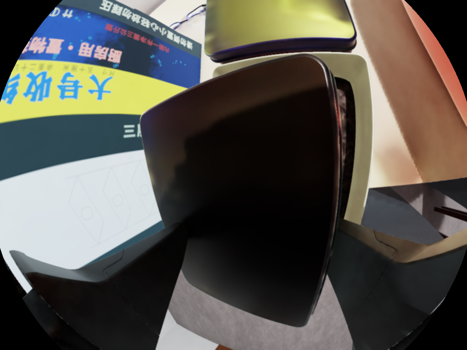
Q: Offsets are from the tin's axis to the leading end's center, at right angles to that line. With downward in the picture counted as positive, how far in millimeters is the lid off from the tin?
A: +25.5 mm
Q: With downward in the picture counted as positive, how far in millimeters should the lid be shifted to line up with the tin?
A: -25.5 mm
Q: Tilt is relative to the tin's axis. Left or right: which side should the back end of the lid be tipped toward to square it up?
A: Right
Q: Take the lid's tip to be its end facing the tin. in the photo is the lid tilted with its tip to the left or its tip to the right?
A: right
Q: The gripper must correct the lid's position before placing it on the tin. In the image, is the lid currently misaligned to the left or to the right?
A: To the left
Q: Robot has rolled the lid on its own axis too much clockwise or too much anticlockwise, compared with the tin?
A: anticlockwise
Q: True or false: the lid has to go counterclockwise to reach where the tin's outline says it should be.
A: False.
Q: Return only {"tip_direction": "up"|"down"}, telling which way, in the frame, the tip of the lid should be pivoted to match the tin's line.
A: {"tip_direction": "down"}
